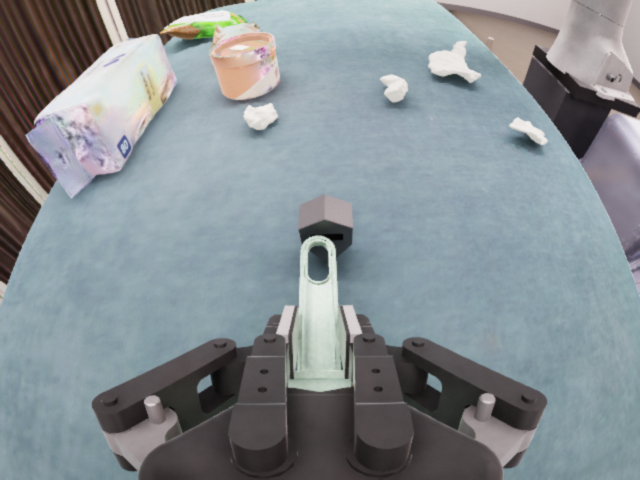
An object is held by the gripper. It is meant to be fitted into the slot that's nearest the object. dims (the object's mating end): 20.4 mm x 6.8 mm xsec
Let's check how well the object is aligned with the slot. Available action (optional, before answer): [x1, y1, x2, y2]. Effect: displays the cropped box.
[220, 190, 380, 350]
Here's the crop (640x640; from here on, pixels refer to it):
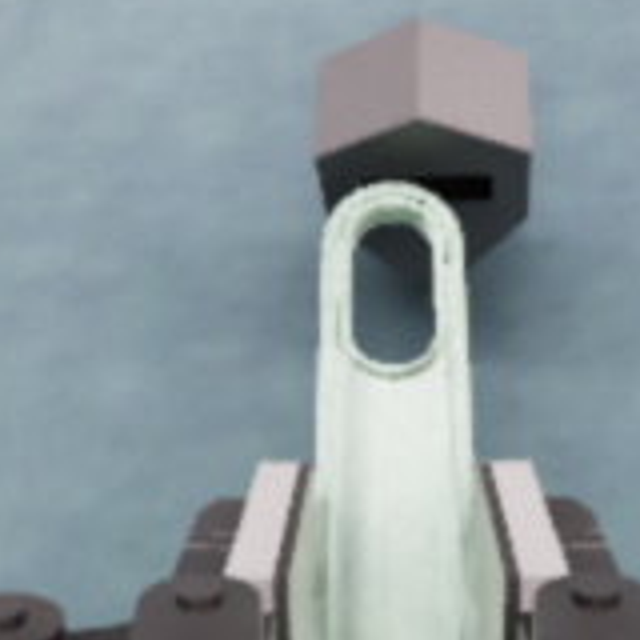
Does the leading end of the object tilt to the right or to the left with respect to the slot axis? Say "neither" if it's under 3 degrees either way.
neither
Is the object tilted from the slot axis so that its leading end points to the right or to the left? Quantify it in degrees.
1 degree left
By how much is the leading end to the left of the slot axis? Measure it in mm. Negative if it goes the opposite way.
5.0
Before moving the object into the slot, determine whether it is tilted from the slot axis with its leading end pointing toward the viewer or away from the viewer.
Toward
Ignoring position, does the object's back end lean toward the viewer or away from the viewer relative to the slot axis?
Away
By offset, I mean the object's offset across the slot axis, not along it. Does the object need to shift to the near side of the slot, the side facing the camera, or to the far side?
far
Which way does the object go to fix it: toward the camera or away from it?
Away from the camera, 5.7 mm.
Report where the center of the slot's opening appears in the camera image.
(425,189)
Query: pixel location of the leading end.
(392,190)
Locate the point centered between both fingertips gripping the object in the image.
(395,553)
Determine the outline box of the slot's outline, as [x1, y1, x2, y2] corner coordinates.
[355, 174, 492, 204]
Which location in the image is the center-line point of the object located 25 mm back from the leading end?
(393,344)
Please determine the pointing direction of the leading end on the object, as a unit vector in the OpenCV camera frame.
[-0.01, -0.88, 0.48]
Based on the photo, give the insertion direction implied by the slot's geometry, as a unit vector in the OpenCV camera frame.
[0.01, -0.84, 0.54]
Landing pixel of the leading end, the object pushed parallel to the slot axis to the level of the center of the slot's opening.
(392,169)
